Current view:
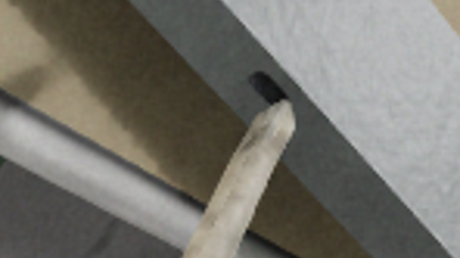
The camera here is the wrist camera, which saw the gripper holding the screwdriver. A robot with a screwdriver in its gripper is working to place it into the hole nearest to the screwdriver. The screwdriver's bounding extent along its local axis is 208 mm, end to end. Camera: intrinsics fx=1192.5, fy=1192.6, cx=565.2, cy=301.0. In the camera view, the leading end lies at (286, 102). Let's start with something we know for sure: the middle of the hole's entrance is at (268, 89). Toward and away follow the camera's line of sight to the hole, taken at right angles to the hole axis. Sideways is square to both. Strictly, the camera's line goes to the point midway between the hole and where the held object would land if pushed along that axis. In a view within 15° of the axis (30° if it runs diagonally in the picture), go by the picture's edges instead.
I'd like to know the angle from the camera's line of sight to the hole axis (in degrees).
61°

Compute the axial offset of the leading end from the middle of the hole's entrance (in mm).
4.6 mm

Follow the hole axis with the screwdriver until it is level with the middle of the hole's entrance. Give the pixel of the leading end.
(303, 81)

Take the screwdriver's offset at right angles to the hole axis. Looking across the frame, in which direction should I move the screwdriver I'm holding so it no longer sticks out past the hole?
To the left.

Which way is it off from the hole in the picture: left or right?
Right

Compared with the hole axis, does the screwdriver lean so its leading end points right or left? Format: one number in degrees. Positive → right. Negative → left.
-9

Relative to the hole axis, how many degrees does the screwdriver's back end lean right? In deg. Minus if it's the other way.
9

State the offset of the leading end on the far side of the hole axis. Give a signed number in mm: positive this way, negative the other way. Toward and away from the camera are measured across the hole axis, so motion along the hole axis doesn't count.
-8.7

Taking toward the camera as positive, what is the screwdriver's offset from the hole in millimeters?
8.7 mm

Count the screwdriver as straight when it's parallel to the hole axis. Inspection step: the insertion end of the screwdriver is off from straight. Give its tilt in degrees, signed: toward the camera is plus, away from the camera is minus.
-22°
